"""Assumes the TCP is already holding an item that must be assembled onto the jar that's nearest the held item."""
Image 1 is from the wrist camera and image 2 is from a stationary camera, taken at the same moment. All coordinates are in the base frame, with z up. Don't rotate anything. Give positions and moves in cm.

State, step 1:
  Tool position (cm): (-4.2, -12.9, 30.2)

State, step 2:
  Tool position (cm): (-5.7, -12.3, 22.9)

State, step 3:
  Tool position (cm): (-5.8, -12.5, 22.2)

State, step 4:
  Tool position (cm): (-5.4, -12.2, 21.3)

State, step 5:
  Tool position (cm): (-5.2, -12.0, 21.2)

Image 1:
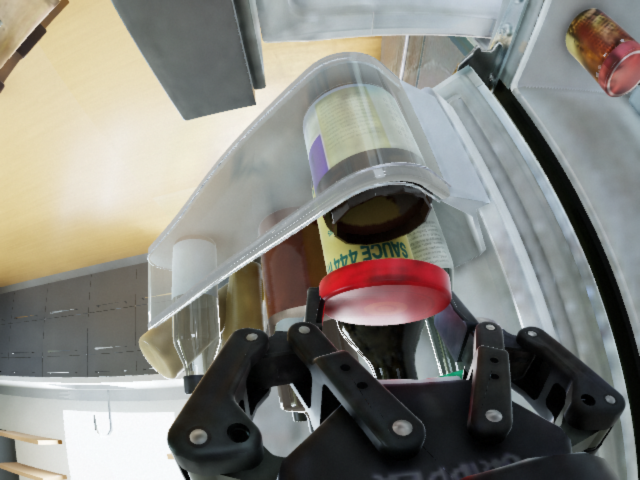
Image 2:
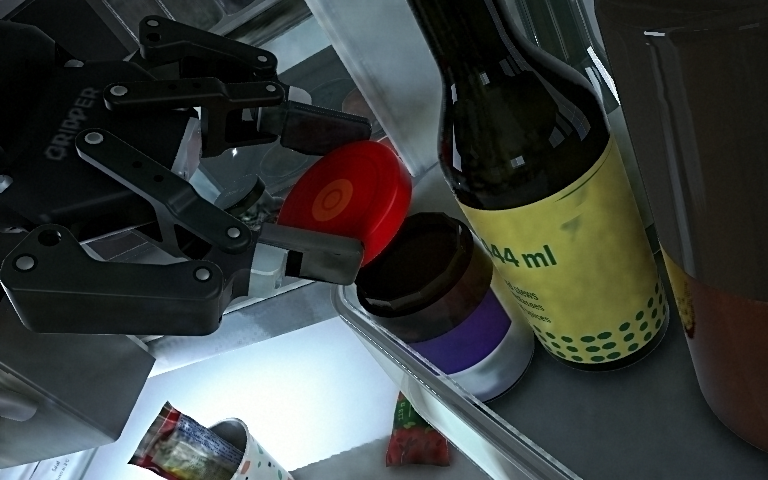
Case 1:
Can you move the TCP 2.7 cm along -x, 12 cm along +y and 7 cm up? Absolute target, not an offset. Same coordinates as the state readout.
(-7.9, 0.0, 28.2)
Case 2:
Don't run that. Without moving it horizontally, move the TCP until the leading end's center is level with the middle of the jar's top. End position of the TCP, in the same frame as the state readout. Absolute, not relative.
(-5.2, -12.0, 17.3)
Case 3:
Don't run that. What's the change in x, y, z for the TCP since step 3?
(0.6, 0.5, -1.0)
